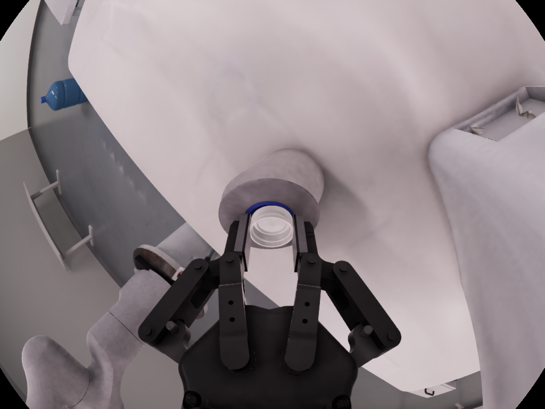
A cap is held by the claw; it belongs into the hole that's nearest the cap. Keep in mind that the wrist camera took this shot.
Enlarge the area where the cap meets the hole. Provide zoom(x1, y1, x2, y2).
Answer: zoom(210, 180, 310, 280)
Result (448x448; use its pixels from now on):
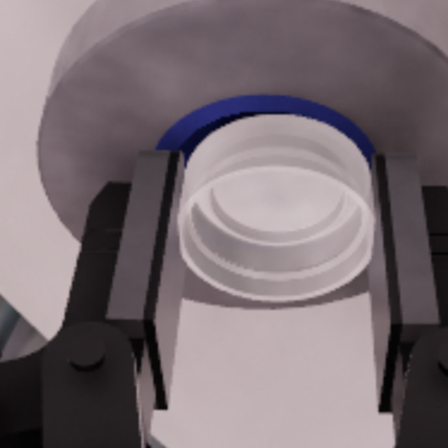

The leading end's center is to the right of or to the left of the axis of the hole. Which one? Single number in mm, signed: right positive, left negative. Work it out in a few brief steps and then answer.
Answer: Leading end at [277, 182], hole at [264, 179]
Gap along the axis ≈ 2.4 mm
Pushed straight in, it lands at [277, 171]
Its miss has a component of 12.8 px right
Scale that way ≈ 5.85 px/mm
Offset = 12.8 / 5.85 = 2.2 mm
So: 2.2

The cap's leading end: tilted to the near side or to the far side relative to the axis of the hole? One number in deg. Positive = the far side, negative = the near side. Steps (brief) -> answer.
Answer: If it were straight, the cap would be seen about 47° from end-on
It's seen about 45° from end-on
Its tail end leans 47 - 45 = 2° to the near side, so its leading end points to the far side
So: 2

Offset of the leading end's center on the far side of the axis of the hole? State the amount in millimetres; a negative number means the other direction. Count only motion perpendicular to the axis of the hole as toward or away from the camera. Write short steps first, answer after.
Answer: Leading end at [277, 182], hole at [264, 179]
Gap along the axis ≈ 2.4 mm
Pushed straight in, it lands at [277, 171]
Its miss has a component of 8.0 px to the near side
Scale that way ≈ 3.98 px/mm
Offset = 8.0 / 3.98 = 2.0 mm
So: -2.0
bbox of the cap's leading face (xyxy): [185, 111, 370, 243]
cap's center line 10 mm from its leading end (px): [276, 225]
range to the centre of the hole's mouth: 16.9 cm
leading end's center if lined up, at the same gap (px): [264, 190]
